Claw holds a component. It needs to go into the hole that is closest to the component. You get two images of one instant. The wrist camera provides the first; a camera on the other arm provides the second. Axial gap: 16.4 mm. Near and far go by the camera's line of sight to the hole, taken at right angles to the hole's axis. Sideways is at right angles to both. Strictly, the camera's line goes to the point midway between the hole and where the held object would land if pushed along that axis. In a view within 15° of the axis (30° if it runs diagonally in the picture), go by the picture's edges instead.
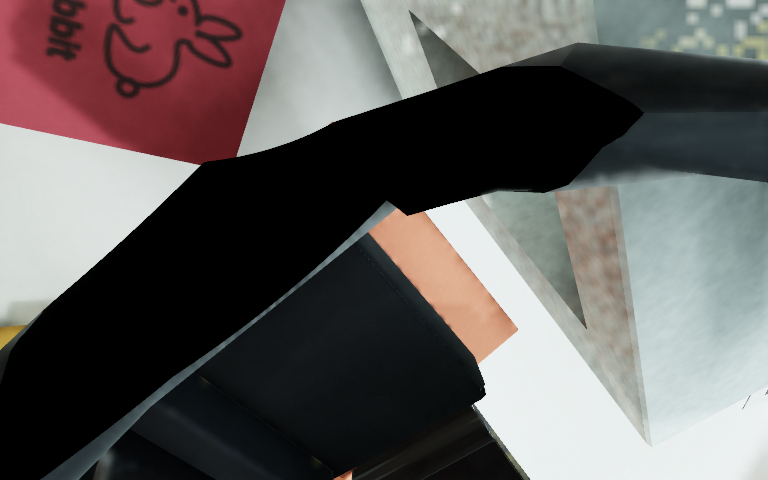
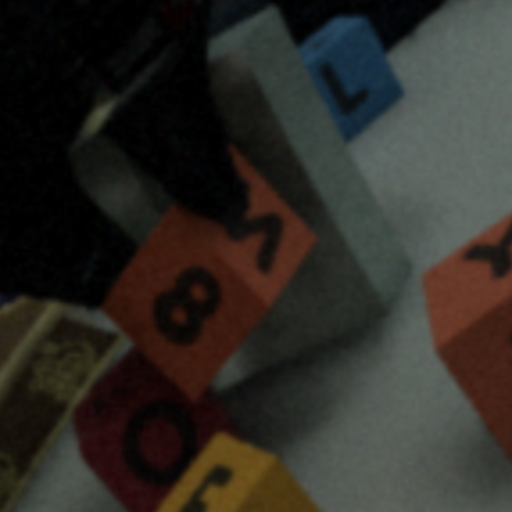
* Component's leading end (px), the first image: (417, 215)
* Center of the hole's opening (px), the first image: (496, 167)
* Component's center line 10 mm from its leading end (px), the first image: (385, 243)
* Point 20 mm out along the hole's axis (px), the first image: (404, 217)
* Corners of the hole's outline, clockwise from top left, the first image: (407, 8), (538, 126), (587, 330), (474, 188)
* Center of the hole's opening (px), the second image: (201, 189)
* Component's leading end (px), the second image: (235, 238)
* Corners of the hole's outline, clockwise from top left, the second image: (126, 160), (216, 107), (279, 218), (190, 265)
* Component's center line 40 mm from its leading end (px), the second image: (192, 293)
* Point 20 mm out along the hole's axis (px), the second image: (178, 223)
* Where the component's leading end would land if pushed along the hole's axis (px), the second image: (253, 210)
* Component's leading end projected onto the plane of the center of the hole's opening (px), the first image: (479, 181)
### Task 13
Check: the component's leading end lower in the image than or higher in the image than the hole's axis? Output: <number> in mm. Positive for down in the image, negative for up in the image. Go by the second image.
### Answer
22.2
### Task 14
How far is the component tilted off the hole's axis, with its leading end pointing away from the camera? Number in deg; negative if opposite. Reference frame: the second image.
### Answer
11
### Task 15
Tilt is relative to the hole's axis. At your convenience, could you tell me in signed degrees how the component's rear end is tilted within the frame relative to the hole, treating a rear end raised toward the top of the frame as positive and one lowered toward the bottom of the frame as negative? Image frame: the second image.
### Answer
+4°
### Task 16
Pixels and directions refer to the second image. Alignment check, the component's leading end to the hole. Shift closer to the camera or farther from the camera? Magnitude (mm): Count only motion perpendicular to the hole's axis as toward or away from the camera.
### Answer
Farther, 8.6 mm
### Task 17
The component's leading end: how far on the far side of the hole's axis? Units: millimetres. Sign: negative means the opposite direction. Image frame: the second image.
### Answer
-8.6
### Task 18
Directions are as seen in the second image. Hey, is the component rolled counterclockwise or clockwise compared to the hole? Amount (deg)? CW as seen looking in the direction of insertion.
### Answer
Counterclockwise, 19 degrees
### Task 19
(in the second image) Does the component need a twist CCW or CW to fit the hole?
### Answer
It needs a 19° twist CW.
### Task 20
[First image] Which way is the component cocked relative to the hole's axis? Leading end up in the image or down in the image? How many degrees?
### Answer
Up, 12 degrees
